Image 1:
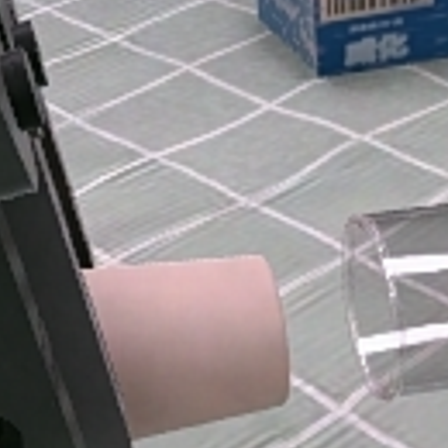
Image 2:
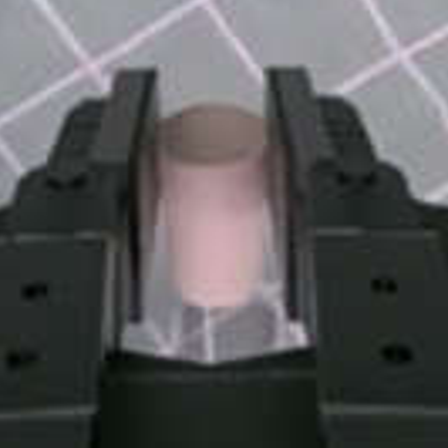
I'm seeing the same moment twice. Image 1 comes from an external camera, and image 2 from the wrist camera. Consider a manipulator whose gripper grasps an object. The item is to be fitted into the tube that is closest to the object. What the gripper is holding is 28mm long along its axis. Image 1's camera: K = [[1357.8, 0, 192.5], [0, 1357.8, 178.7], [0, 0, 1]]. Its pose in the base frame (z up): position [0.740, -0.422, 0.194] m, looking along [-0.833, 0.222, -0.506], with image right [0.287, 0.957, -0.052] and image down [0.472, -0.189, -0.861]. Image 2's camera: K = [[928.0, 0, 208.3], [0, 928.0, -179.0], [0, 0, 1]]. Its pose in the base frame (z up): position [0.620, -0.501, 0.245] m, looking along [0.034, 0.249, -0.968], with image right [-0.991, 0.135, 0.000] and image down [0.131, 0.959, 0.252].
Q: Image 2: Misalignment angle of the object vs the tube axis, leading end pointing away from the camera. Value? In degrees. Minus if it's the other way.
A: -0.9

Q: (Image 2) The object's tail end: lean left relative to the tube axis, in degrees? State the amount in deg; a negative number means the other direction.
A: -0.1
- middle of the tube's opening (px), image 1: (365, 307)
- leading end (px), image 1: (274, 329)
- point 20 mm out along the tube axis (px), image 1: (176, 334)
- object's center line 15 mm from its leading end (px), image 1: (128, 352)
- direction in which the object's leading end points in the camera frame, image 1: [0.98, -0.14, 0.12]
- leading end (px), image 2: (215, 276)
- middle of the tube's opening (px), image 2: (227, 323)
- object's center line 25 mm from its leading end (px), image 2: (212, 147)
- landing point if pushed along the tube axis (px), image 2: (216, 325)
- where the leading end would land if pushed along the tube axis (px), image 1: (370, 316)
